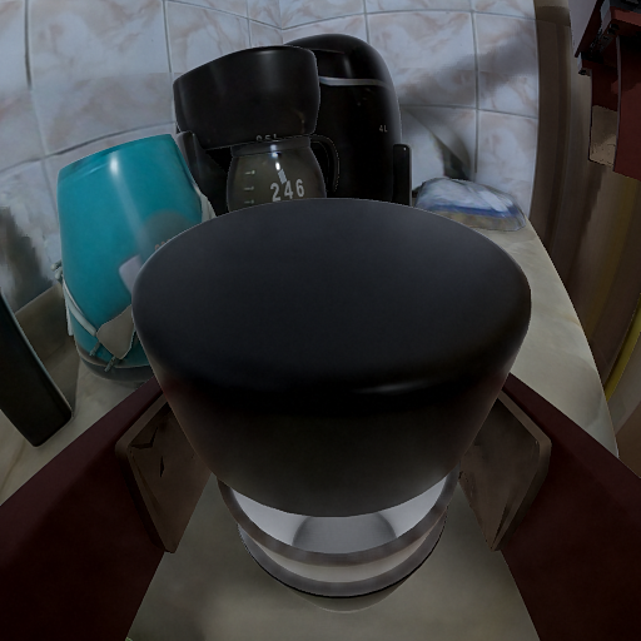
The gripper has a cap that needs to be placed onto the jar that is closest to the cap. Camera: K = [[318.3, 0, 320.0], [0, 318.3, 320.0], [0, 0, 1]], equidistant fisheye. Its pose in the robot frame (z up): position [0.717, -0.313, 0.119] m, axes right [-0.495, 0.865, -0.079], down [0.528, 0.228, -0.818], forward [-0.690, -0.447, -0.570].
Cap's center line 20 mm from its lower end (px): (331, 258)
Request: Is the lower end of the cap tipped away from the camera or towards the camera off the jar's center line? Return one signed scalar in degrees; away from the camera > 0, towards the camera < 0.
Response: 1
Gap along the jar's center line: 8.2 mm
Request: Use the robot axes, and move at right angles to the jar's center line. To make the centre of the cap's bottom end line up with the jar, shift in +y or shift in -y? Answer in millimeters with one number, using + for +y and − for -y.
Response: 4.4
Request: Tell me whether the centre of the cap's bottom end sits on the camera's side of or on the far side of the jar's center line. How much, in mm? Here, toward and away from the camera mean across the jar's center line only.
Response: Far side, 8.3 mm
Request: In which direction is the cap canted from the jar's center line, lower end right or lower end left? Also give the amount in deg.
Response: Left, 4 degrees
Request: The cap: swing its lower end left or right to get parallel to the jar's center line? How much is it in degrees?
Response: Right, 4 degrees
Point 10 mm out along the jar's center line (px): (333, 401)
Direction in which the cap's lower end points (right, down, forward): [0.01, 0.82, 0.58]
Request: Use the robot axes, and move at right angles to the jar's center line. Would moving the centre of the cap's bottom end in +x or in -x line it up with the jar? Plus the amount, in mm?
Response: +x, 7.1 mm
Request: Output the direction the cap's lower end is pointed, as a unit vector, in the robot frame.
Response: [0.03, -0.06, -1.00]
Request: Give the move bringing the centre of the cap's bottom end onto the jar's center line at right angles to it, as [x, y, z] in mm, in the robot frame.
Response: [7.1, 4.4, 0.0]
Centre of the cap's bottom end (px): (330, 370)
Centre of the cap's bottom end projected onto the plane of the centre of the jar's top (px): (333, 402)
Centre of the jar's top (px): (336, 440)
